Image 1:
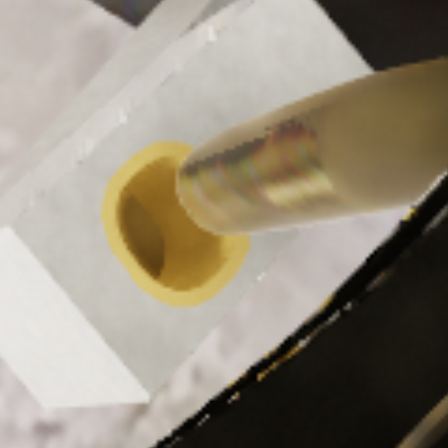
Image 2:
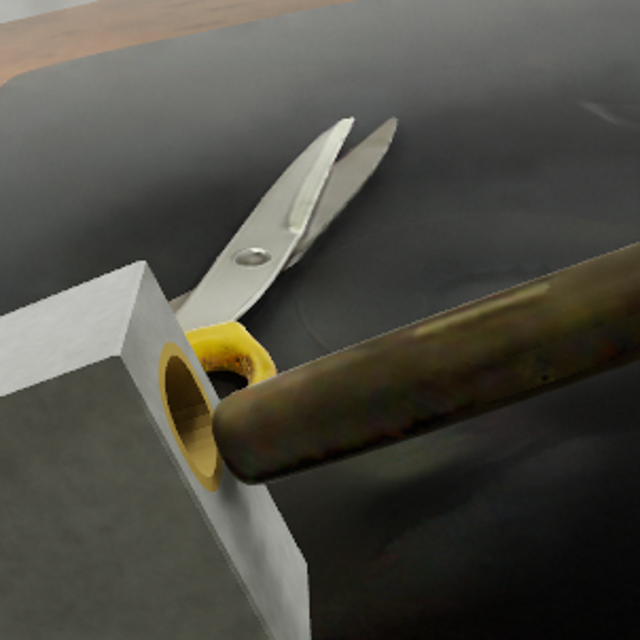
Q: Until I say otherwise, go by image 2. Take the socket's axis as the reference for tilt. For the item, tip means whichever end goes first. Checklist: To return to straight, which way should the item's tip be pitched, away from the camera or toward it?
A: The tip should be pitched 3° toward the camera.
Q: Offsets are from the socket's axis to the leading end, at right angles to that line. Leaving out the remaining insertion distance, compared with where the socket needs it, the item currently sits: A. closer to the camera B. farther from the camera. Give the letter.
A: B
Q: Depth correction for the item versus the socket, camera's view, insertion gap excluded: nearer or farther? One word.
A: nearer
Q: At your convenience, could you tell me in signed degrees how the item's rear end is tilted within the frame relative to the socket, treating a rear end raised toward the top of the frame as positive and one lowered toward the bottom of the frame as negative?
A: +2°
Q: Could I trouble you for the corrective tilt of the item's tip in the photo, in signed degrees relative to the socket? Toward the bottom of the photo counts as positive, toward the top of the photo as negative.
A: -2°
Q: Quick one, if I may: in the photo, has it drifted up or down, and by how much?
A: Down, 5 mm
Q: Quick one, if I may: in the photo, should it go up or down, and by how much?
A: Up, 5 mm
